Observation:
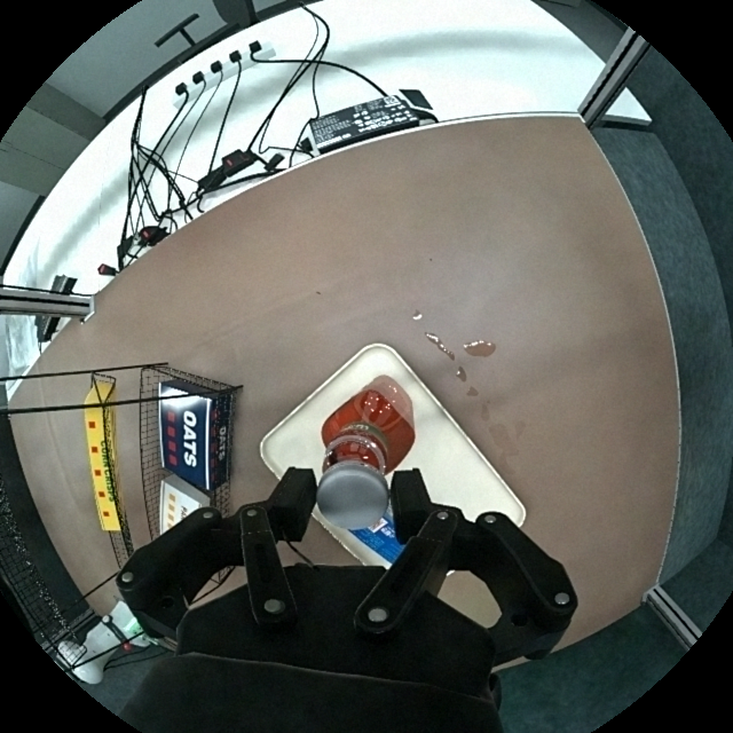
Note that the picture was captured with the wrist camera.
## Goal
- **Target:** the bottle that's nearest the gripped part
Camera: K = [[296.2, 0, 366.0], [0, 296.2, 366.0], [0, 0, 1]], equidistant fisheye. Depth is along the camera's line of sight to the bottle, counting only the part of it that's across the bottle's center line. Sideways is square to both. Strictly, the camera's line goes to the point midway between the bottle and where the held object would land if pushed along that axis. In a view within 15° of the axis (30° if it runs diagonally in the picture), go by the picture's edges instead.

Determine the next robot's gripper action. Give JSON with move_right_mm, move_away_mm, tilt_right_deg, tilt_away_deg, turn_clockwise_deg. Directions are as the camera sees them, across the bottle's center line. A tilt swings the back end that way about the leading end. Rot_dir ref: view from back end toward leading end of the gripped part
{"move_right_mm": -6.6, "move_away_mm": -2.3, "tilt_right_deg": -7, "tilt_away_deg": 0, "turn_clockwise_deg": 0}
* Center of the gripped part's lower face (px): [353, 492]
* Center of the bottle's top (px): [349, 472]
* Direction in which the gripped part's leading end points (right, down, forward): [0.02, -0.10, 1.00]
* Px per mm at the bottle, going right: 1.6
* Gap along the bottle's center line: 17.0 mm
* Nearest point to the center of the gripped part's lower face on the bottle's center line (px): [344, 484]
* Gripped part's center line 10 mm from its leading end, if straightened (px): [350, 500]
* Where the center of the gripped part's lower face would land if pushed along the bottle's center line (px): [358, 479]
